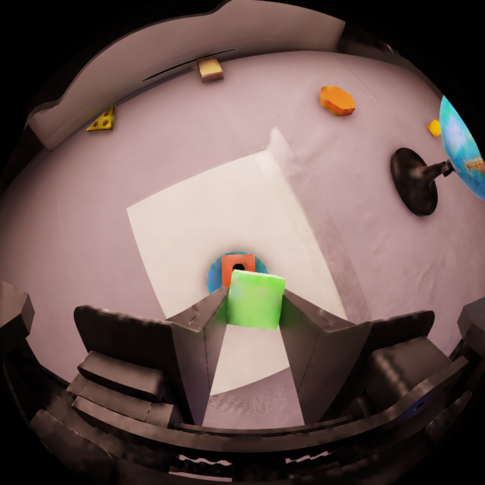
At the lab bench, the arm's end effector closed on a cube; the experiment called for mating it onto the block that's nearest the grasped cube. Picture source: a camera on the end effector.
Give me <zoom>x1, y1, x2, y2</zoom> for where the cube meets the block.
<zoom>180, 220, 310, 350</zoom>
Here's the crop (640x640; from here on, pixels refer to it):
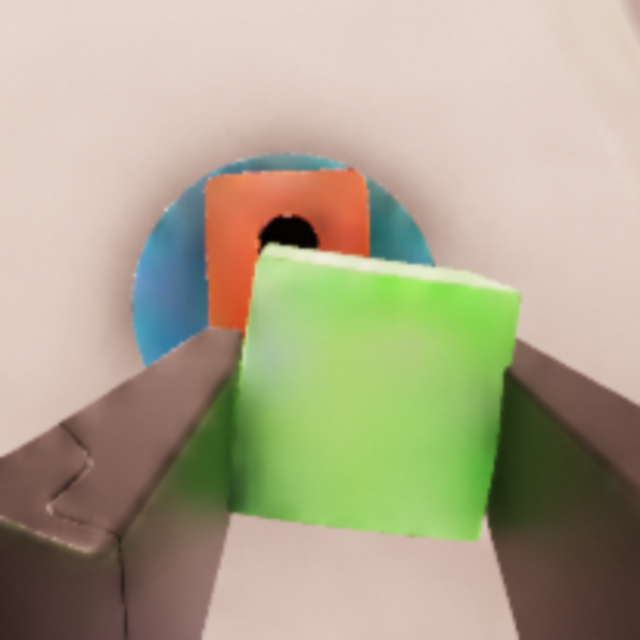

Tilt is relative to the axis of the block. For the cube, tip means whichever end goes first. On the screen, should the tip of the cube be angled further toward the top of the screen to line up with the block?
No

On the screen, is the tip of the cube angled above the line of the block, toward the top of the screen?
Yes

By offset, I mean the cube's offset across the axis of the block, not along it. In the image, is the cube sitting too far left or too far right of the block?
Right

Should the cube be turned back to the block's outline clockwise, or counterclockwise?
counterclockwise

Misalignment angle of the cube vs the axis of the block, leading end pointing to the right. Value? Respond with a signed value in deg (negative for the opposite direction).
1

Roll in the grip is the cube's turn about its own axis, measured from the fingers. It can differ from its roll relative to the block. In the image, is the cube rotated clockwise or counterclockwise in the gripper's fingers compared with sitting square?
clockwise

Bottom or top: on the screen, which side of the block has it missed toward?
bottom

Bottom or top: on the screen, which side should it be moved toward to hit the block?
top
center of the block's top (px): (290, 309)
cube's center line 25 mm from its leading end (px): (370, 402)
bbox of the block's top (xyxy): [202, 167, 378, 446]
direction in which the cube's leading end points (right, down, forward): [-0.01, 0.09, 1.00]

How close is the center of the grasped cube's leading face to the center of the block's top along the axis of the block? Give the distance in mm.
Unclear when looking along the axis: about 23 to 40 mm. A side view would settle it.
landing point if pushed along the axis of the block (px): (341, 336)
